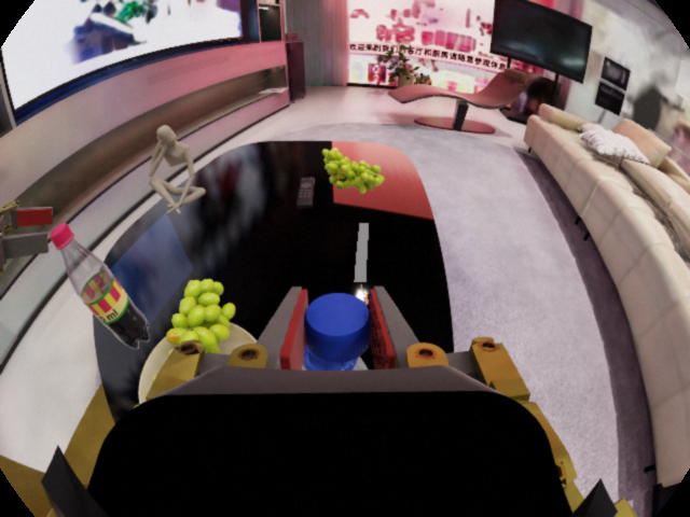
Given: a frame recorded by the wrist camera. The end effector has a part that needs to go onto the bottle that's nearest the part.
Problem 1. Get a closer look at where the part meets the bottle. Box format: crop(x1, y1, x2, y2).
crop(270, 280, 390, 400)
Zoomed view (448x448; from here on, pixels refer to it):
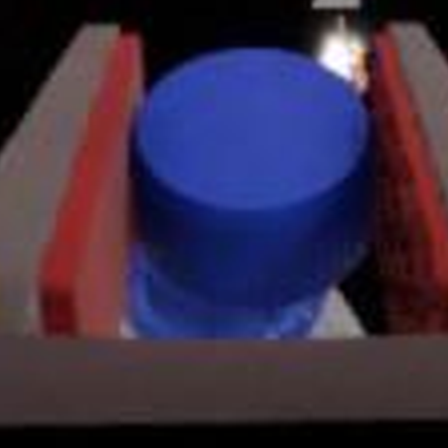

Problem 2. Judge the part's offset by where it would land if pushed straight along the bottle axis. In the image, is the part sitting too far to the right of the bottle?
Yes

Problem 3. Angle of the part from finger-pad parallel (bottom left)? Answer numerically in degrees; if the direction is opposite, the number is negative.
-1

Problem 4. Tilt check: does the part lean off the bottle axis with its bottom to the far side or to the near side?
Near side

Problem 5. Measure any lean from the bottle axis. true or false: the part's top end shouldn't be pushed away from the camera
true

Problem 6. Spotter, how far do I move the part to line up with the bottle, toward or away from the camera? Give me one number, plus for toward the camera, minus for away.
-5.2 mm
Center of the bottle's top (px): (216, 221)
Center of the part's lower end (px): (254, 214)
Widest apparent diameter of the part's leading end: 240 px
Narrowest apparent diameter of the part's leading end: 179 px
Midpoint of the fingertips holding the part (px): (253, 115)
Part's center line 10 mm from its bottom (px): (253, 158)
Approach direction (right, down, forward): [0.01, 0.72, 0.69]
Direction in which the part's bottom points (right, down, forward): [0.00, 0.84, 0.54]
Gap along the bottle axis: 10.2 mm
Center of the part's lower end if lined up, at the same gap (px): (211, 182)
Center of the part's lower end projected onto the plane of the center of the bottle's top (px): (256, 251)
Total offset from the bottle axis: 7.3 mm
